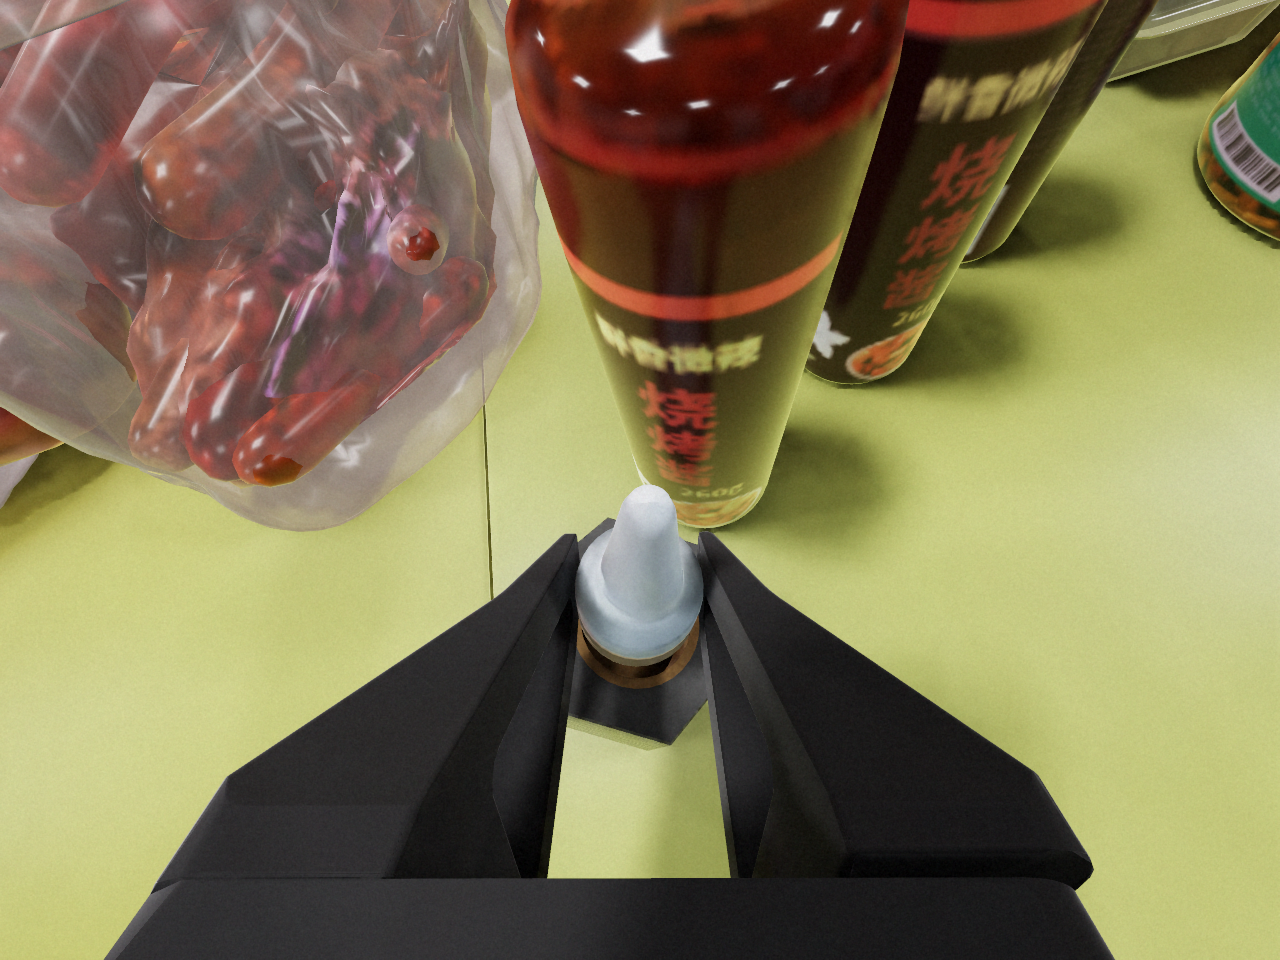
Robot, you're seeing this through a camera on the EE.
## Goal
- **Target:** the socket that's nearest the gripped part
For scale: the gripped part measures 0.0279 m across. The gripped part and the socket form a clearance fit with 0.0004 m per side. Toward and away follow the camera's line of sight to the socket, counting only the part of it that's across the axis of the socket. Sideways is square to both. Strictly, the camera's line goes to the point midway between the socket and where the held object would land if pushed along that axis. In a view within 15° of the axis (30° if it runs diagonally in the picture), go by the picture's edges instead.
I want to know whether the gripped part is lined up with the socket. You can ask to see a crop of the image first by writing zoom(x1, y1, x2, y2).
zoom(490, 470, 870, 850)
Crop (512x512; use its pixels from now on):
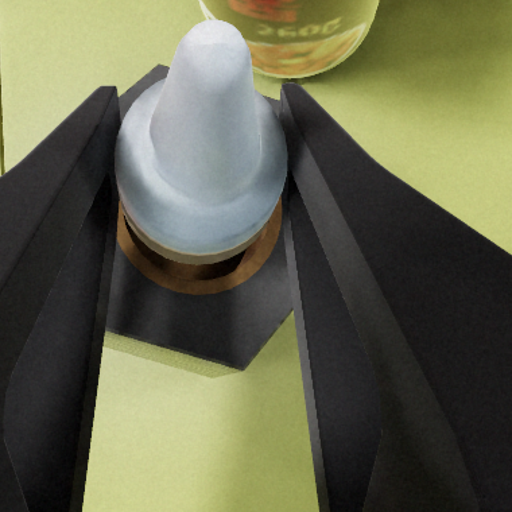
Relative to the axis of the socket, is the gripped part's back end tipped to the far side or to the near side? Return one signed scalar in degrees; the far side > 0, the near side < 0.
-6.5
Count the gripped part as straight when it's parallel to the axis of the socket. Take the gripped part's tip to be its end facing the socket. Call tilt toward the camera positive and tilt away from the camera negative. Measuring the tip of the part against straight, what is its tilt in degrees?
-6.5°
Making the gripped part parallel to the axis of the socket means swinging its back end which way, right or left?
right
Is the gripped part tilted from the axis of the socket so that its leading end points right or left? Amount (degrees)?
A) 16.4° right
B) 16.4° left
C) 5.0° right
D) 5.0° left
C
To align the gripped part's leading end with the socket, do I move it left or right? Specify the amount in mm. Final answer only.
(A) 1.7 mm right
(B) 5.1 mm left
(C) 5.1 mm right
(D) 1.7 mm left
A
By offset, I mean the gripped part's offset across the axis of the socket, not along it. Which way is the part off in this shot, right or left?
It's off to the left.
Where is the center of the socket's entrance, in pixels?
(197, 201)
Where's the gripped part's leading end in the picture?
(197, 183)
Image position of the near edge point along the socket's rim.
(156, 267)
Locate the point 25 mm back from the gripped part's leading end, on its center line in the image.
(203, 142)
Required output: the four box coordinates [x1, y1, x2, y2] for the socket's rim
[122, 130, 269, 280]
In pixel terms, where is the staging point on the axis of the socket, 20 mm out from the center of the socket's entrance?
(217, 169)
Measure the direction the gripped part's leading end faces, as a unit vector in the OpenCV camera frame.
[-0.04, 0.46, 0.89]
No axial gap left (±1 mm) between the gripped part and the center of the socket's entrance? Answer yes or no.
no
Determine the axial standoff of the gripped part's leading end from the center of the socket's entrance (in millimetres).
10.7
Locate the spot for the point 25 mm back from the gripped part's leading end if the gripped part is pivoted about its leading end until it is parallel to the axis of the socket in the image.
(226, 134)
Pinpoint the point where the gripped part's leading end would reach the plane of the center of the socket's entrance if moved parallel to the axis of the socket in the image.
(188, 198)
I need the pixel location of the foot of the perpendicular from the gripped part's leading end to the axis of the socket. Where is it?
(207, 185)
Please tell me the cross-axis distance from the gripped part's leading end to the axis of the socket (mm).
1.8
